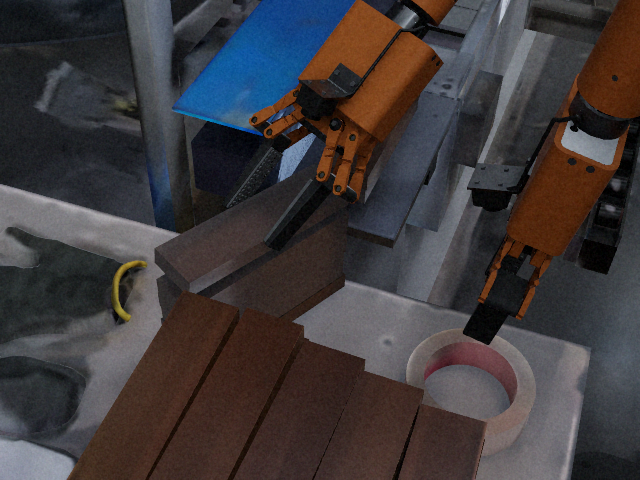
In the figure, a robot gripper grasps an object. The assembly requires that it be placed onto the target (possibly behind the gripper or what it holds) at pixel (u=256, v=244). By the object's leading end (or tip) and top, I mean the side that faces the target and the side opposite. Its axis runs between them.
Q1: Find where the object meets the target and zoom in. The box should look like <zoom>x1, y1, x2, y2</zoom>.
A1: <zoom>120, 60, 490, 430</zoom>
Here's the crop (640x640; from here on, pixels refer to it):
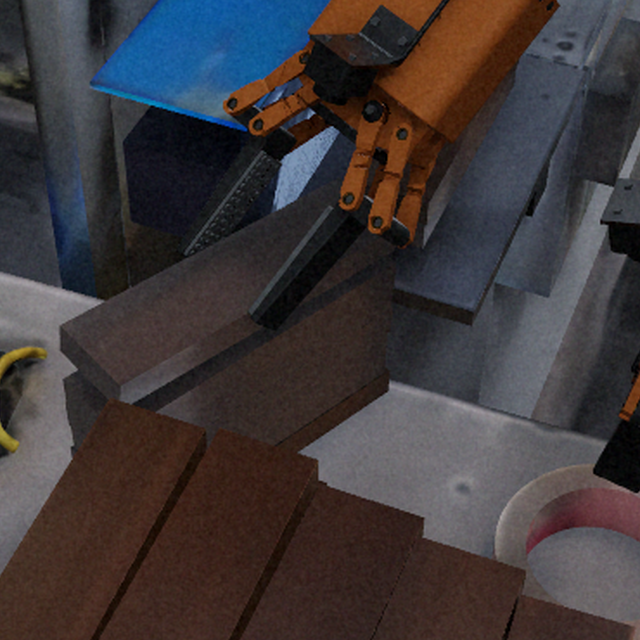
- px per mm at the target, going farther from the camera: 1.5
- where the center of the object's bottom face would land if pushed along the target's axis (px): (236, 318)
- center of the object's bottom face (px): (235, 298)
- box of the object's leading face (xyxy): [59, 201, 394, 410]
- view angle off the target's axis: 44 deg

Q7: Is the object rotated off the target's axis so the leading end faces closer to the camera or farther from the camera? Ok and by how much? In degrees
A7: farther, 1 deg
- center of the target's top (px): (236, 318)
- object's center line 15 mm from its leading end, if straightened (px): (234, 276)
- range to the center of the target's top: 74.8 cm
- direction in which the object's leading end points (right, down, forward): [-0.13, 0.68, 0.72]
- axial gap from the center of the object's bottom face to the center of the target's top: 14.4 mm
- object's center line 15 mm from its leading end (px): (238, 276)
